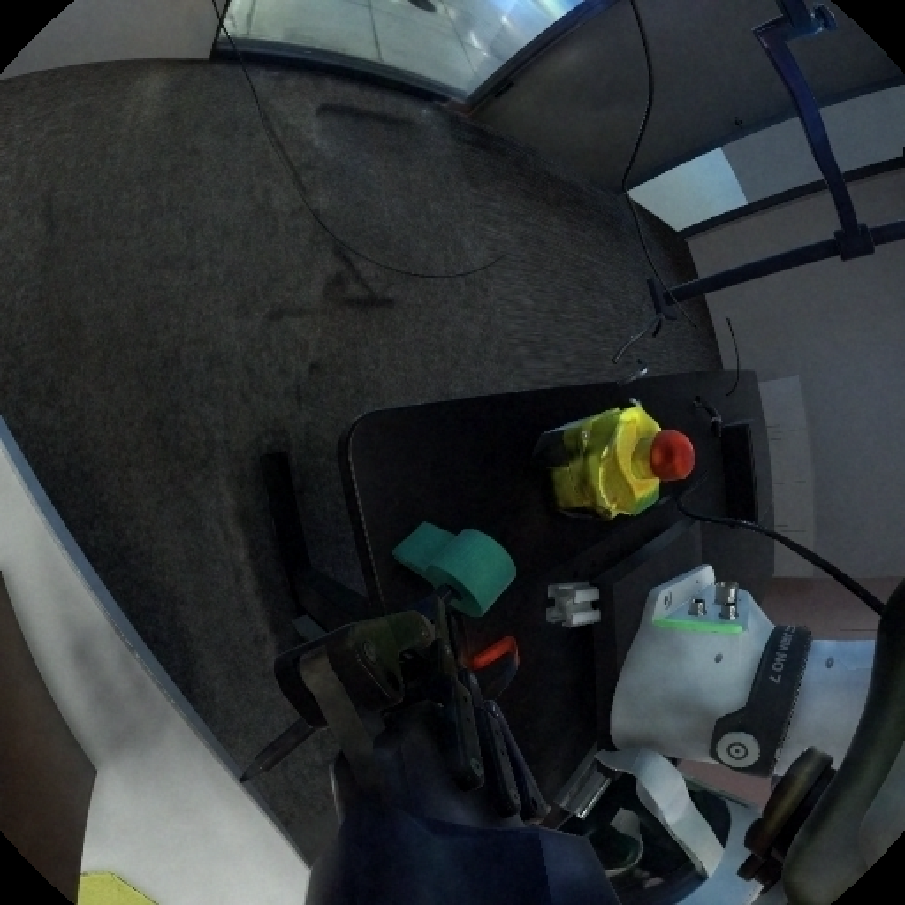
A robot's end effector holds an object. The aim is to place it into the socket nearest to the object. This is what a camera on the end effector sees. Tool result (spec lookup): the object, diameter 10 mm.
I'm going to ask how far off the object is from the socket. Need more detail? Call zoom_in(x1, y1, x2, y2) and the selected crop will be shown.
zoom_in(360, 490, 540, 670)
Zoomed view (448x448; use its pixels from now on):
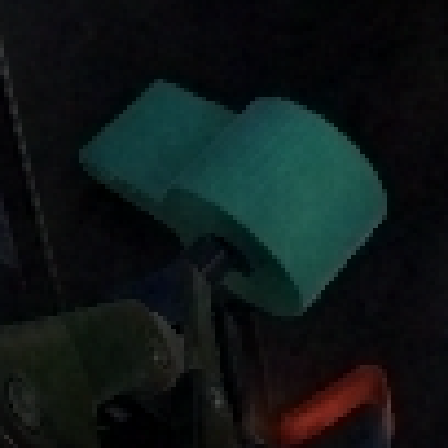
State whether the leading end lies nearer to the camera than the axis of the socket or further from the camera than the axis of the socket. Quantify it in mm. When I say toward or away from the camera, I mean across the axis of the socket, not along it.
Can't tell exactly from this view: somewhere between 3 mm nearer and 10 mm further. I'd look again from closer, or from another side.
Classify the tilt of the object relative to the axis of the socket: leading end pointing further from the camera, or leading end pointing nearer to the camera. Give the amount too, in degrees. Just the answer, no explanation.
Nearer, 1.2°
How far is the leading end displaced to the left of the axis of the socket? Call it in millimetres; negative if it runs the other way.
2
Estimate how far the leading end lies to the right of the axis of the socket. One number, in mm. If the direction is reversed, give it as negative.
-2
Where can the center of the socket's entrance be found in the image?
x=229, y=255
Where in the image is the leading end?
x=217, y=250
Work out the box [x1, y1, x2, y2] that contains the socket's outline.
[207, 233, 252, 276]
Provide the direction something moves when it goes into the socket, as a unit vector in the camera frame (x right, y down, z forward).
[0.65, -0.55, 0.53]
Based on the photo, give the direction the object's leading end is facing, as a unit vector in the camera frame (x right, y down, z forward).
[0.65, -0.55, 0.51]
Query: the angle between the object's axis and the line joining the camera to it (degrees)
73.0°
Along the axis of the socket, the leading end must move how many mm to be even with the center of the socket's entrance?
1 mm
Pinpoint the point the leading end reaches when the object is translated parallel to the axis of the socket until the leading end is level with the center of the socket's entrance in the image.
x=221, y=246
